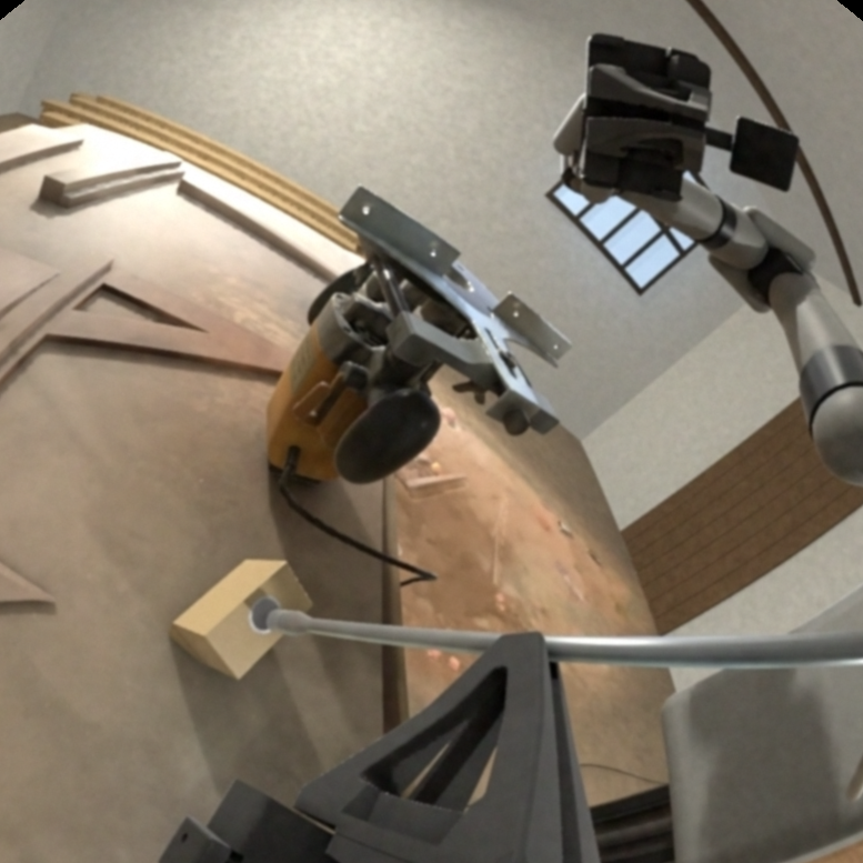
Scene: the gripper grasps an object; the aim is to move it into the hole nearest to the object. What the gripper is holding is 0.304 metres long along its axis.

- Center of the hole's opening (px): (265, 614)
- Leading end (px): (276, 620)
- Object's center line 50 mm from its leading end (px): (313, 623)
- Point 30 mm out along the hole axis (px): (291, 620)
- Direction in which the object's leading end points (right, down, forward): [-0.68, 0.13, 0.72]
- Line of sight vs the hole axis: 31 deg
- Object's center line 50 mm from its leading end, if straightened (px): (323, 631)
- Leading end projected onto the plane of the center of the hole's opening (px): (274, 620)
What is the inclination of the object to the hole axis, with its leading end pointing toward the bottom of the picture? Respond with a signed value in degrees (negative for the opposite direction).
3
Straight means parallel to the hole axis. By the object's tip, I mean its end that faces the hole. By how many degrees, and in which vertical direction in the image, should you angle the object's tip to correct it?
3° up
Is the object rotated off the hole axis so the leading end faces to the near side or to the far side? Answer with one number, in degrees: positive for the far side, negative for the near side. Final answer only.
9
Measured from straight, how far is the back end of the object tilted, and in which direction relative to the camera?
9°, toward the camera
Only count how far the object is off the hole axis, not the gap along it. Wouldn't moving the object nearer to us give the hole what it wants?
Yes
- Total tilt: 9 deg
